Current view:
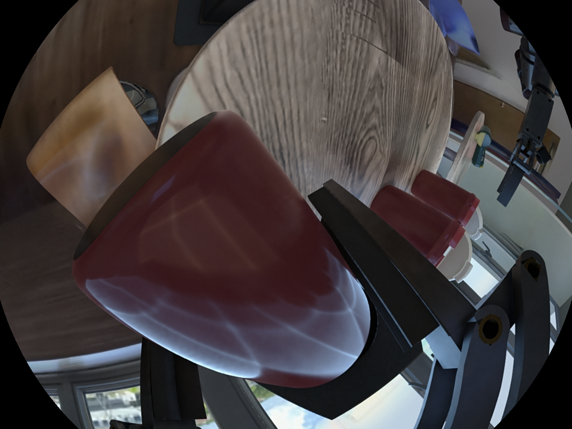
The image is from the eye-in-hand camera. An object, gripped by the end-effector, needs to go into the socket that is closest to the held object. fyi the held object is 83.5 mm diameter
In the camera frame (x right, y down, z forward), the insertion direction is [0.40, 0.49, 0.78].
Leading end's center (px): (300, 320)
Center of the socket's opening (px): (318, 322)
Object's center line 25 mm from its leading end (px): (282, 308)
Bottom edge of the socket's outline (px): (313, 377)
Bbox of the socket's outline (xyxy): [267, 268, 377, 377]
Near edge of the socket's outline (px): (377, 322)
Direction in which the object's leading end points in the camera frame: [0.41, 0.66, 0.63]
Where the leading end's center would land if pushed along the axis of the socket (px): (314, 321)
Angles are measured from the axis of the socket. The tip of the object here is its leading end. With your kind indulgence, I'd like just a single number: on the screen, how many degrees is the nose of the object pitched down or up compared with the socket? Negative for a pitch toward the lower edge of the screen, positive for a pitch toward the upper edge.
-12°
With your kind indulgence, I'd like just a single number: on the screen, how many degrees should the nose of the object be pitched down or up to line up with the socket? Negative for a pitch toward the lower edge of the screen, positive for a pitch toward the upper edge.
+12°
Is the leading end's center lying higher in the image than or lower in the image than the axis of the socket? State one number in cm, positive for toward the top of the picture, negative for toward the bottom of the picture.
0.05
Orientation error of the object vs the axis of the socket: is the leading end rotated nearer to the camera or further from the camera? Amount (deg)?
3° nearer
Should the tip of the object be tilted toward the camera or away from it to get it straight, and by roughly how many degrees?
Away from the camera, 3°
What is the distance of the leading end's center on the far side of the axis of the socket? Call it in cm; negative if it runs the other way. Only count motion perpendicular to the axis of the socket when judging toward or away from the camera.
0.37
